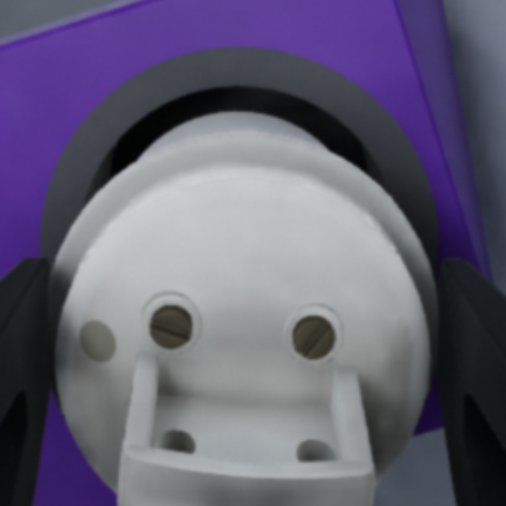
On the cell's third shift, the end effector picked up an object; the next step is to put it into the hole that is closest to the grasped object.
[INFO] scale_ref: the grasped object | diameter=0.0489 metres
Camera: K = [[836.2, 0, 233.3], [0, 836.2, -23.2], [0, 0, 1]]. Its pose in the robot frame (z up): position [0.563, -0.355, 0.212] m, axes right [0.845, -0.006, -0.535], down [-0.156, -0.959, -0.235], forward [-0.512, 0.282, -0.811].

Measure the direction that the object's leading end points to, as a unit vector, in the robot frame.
[-0.51, 0.35, -0.78]
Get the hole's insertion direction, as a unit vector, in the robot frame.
[-0.50, 0.33, -0.80]
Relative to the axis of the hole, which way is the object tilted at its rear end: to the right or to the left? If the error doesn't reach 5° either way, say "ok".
ok
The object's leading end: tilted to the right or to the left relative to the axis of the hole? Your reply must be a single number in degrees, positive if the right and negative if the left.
-1
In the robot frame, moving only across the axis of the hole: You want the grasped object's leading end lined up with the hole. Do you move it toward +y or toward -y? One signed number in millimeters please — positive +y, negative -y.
-2.5
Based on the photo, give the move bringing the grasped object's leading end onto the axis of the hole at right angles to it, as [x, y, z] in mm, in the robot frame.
[-0.2, -2.5, -0.9]
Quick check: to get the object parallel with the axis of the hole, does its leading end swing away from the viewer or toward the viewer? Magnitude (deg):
1° away
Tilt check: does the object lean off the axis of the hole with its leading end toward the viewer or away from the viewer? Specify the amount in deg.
1° toward
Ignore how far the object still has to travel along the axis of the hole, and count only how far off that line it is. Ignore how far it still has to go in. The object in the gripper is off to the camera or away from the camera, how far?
To the camera, 2.6 mm.
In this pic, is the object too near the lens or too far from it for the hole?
Too near
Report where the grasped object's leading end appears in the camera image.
[236, 231]
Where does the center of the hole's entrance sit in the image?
[238, 245]
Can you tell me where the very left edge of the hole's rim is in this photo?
[78, 243]
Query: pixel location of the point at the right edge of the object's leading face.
[360, 232]
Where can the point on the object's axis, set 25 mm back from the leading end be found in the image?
[240, 303]
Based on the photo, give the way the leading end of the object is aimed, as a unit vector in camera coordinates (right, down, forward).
[-0.01, -0.07, 1.00]
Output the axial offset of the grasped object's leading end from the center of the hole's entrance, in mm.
1.2
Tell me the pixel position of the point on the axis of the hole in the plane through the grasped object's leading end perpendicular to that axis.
[238, 247]
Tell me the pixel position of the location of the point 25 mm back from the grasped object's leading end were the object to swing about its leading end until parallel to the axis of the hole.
[236, 298]
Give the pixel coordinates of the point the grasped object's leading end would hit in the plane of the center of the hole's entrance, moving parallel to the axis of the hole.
[237, 229]
